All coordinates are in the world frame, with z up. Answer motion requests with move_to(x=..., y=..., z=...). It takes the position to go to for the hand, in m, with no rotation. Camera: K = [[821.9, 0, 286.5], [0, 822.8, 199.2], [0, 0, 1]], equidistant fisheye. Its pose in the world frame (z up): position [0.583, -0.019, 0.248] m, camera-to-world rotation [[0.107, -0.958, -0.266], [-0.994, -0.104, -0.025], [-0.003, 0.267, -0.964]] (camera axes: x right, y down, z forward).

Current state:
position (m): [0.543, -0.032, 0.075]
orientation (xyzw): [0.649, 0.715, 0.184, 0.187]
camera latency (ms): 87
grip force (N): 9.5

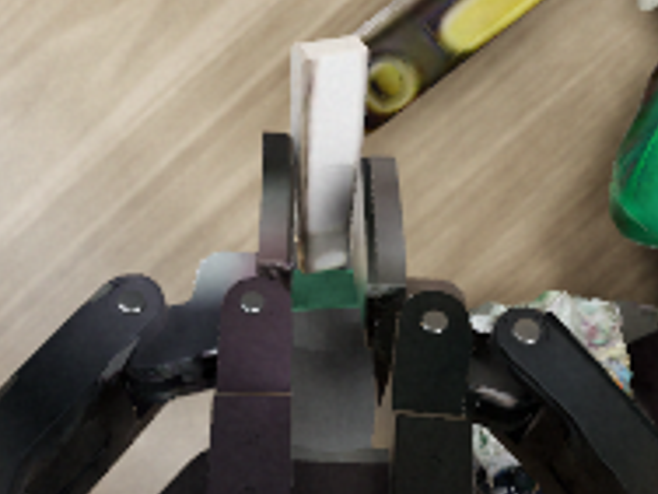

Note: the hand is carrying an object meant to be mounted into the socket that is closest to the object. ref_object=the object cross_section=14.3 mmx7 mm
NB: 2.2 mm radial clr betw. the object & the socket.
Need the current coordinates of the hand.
[0.543, -0.032, 0.075]

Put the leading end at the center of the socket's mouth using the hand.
move_to(x=0.536, y=-0.035, z=0.072)

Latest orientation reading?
[0.649, 0.715, 0.184, 0.187]
